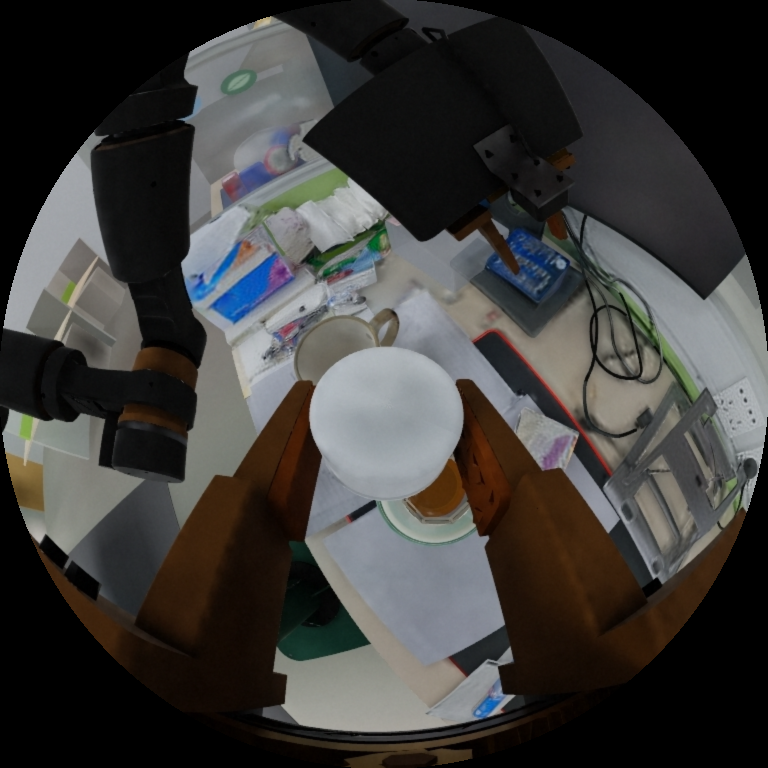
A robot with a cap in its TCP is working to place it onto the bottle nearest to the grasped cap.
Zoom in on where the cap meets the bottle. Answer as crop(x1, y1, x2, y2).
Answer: crop(270, 330, 530, 590)
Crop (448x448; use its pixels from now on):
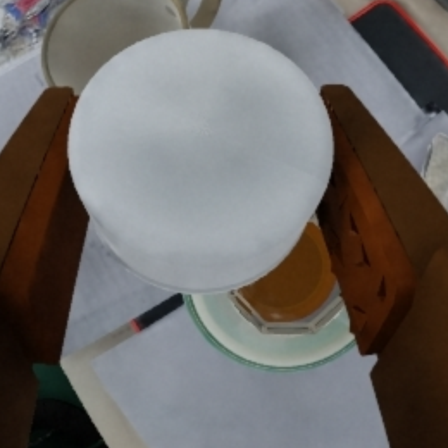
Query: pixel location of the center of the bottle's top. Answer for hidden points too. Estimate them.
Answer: [291, 272]
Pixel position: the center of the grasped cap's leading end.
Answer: [199, 184]
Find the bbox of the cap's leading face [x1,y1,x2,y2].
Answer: [88, 91, 309, 295]
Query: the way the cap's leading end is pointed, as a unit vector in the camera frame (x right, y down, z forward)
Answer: [-0.01, 0.56, 0.83]
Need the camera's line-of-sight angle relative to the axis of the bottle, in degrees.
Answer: 2°
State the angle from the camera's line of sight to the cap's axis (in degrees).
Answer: 22°
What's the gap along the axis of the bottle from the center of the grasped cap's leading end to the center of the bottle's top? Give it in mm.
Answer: Unclear from nearly end-on: probably 20 to 31 mm. A side view would help.
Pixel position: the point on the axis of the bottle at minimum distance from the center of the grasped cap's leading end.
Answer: [297, 276]
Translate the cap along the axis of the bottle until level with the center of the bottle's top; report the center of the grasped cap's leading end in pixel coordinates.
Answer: [221, 207]
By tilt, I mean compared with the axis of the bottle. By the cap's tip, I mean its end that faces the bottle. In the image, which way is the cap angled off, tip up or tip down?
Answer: Tip down
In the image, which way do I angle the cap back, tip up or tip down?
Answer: Tip up
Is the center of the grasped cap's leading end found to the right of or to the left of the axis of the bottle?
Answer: left
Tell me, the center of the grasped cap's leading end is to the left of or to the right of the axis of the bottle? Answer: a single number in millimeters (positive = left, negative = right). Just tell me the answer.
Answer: 12.8
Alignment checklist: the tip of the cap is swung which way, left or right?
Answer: left
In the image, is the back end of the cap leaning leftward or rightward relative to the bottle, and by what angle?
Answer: Rightward, 10°
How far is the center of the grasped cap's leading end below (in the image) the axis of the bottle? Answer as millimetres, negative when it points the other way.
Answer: -12.9
